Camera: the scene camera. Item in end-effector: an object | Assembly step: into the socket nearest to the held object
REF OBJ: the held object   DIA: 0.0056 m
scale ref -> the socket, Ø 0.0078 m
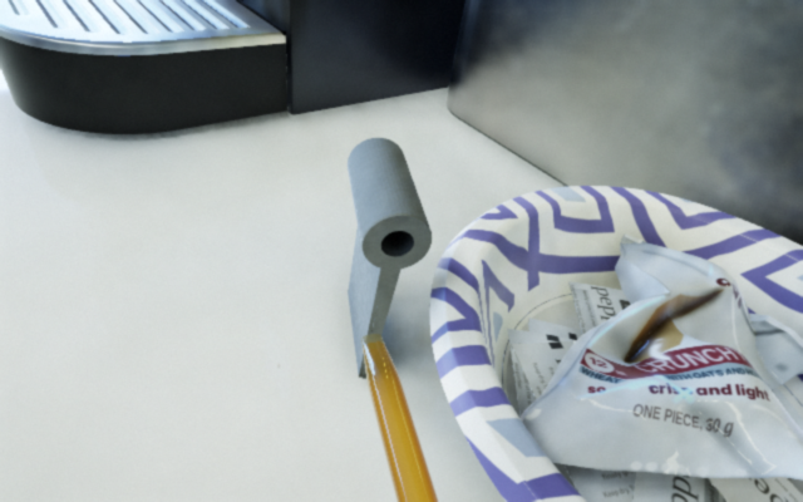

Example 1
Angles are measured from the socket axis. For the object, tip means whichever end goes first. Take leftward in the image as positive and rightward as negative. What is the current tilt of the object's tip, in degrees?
5°
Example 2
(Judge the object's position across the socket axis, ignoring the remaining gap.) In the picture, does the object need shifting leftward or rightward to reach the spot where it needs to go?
It needs shifting rightward.
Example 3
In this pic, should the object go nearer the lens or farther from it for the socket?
Farther
